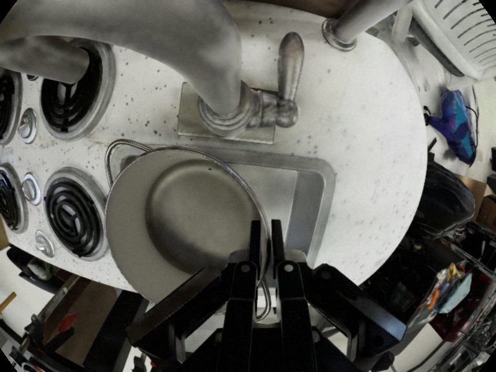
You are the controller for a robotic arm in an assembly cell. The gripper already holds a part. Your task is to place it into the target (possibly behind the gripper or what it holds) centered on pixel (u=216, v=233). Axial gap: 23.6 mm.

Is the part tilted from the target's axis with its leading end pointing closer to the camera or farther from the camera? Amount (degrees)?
farther, 7°
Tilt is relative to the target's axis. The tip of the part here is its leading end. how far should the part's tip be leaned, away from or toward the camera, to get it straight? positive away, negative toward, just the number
-7°
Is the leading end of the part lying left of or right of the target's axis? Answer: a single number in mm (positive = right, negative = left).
-19
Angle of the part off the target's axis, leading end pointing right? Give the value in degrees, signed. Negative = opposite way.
11
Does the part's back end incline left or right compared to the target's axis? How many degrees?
left, 11°
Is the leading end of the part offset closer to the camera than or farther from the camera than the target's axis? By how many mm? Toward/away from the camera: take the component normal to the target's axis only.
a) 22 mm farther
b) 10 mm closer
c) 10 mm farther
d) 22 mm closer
d
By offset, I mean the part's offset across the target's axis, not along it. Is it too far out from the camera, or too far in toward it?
Too far in toward the camera, 22 mm.
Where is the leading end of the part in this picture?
(200, 220)
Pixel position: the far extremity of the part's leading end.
(189, 265)
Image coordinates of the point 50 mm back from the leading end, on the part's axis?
(179, 238)
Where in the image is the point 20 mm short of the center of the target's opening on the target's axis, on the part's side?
(214, 242)
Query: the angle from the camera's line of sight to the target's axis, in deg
29°
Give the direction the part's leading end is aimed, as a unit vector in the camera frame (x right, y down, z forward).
[0.08, -0.10, 0.99]
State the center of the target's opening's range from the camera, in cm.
22.8 cm
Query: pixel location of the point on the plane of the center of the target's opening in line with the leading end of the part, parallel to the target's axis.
(203, 211)
